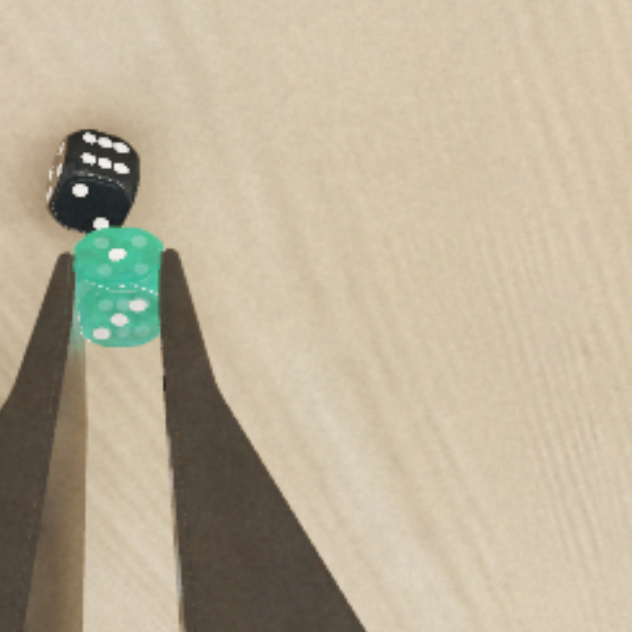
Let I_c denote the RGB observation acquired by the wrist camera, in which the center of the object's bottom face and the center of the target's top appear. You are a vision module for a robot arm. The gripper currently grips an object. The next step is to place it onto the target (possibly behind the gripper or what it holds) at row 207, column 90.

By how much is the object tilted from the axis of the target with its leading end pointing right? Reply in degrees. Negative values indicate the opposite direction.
0.7
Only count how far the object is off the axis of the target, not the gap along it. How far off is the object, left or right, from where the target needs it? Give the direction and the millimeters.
5.3 mm right
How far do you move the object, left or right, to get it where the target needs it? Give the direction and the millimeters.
5.3 mm left
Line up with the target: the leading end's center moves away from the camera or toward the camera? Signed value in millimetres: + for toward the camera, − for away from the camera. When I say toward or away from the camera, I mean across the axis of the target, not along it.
-4.5
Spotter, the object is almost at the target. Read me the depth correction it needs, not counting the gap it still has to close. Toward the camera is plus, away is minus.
-4.5 mm
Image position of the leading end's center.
(121, 256)
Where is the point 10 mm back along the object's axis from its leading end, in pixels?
(120, 300)
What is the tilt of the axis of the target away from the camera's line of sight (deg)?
40.1
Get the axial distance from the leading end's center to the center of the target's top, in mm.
17.2
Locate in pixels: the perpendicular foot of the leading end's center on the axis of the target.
(87, 275)
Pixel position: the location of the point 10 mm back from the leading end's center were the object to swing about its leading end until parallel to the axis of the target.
(120, 300)
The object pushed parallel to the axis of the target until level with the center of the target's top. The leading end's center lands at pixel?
(122, 188)
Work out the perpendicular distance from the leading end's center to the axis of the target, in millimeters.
7.0
